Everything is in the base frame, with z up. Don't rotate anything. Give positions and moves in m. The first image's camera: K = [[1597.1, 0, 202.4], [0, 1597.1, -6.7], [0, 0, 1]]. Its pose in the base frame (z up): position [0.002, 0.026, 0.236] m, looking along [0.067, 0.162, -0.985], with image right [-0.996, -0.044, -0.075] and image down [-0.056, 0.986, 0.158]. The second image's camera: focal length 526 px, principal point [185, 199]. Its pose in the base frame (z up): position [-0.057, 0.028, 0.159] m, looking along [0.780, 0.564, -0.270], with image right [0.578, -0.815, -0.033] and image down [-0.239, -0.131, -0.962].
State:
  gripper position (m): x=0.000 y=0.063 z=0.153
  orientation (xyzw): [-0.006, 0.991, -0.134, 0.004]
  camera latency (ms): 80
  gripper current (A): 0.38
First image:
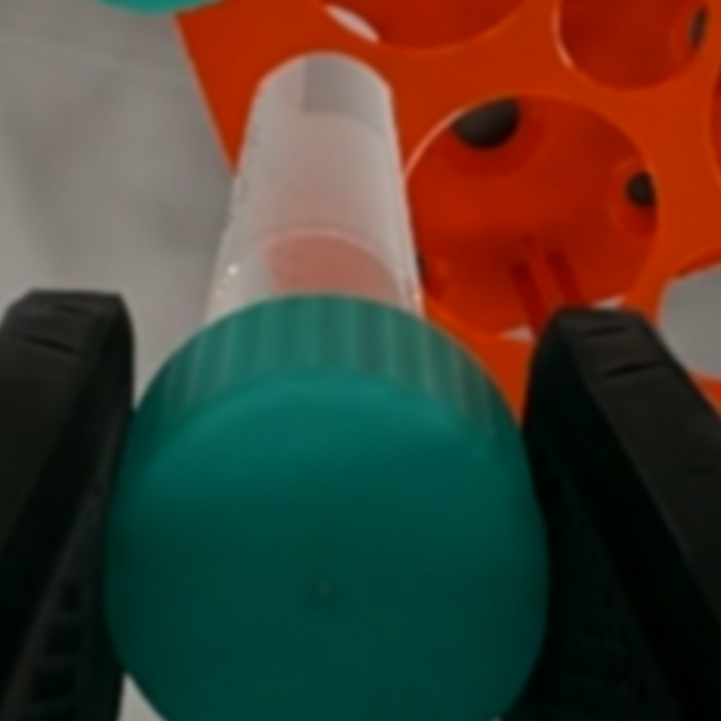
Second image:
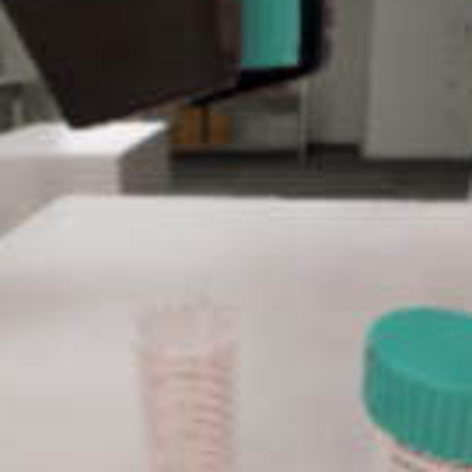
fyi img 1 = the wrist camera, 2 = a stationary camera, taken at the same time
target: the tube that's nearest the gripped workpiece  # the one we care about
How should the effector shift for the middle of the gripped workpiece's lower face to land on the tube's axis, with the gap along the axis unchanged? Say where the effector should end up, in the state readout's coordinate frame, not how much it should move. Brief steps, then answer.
Now at x=0.000 y=0.063 z=0.153
Move by x=0.000 y=0.006 z=0.000
x: 0.000 + 0.000 = 0.000
y: 0.063 + 0.006 = 0.069
z: 0.153 + 0.000 = 0.153
So: x=0.000 y=0.069 z=0.153
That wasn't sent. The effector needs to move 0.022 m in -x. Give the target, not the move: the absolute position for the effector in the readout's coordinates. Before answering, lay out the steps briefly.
Now at x=0.000 y=0.063 z=0.153
Move by x=-0.022 y=0.000 z=0.000
x: 0.000 - 0.022 = -0.022
y: 0.063 + 0.000 = 0.063
z: 0.153 + 0.000 = 0.153
So: x=-0.022 y=0.063 z=0.153
